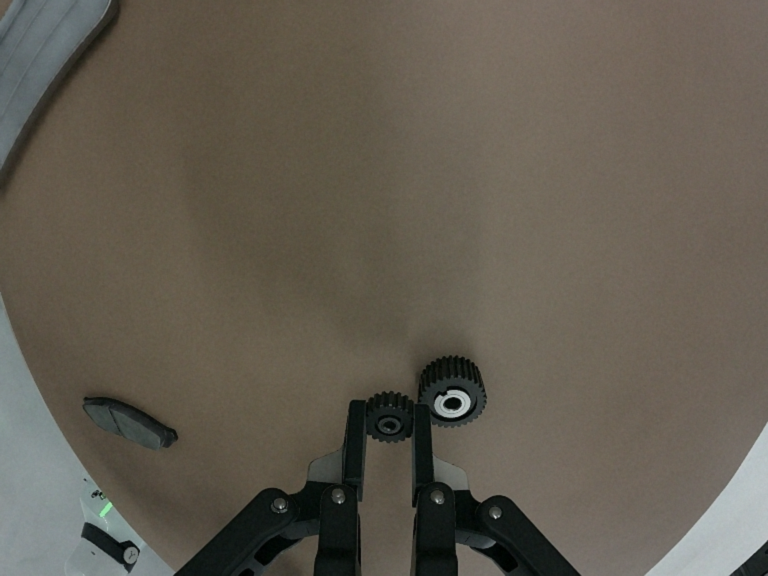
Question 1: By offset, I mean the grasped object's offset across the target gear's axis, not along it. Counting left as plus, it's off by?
27.6 mm
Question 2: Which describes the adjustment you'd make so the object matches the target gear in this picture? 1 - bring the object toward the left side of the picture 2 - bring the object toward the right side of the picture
2
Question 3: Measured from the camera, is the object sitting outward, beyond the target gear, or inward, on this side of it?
Inward
